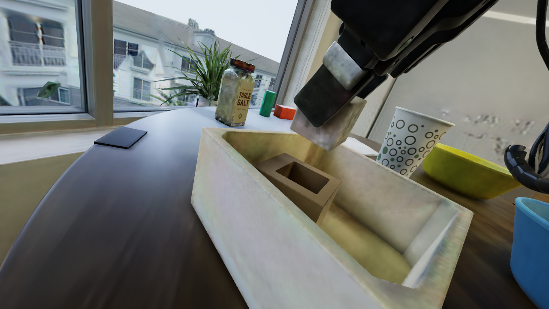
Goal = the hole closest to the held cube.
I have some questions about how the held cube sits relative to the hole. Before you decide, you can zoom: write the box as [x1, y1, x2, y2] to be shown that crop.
[250, 100, 360, 210]
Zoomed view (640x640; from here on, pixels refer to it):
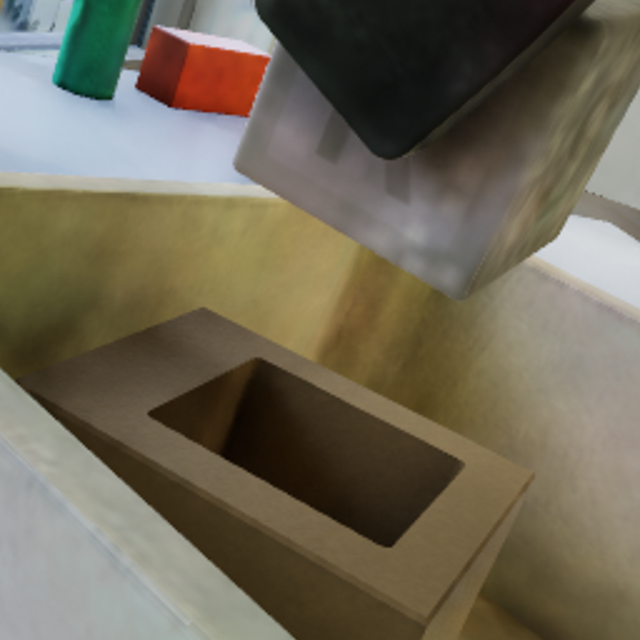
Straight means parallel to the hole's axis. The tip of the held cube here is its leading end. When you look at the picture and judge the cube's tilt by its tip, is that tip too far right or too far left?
The tip is too far left.
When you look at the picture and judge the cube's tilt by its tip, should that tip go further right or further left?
The tip should go further right.
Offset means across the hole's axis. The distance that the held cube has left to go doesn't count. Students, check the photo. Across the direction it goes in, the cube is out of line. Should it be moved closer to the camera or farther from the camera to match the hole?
Closer
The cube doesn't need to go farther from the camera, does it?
No, it doesn't.
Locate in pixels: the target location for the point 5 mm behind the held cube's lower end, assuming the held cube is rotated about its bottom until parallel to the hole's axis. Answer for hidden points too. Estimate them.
[414, 166]
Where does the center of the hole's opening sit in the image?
[314, 440]
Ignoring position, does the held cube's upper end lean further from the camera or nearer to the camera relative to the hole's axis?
nearer
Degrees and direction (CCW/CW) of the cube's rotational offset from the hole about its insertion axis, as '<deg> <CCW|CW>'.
4 CW
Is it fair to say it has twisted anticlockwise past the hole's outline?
No
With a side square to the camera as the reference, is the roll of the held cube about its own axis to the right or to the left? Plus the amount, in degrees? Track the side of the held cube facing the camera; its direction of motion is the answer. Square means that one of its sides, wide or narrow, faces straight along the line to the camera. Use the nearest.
left, 17°
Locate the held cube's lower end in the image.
[397, 207]
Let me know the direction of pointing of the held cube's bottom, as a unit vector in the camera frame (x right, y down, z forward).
[-0.28, 0.81, 0.51]
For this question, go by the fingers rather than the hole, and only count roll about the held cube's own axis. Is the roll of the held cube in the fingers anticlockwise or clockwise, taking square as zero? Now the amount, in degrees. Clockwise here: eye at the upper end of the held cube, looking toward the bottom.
0°
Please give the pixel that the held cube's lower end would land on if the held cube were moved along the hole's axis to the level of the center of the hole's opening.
[308, 433]
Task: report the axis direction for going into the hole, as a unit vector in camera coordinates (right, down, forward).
[-0.29, 0.89, 0.36]
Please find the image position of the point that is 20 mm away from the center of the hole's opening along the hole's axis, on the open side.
[372, 294]
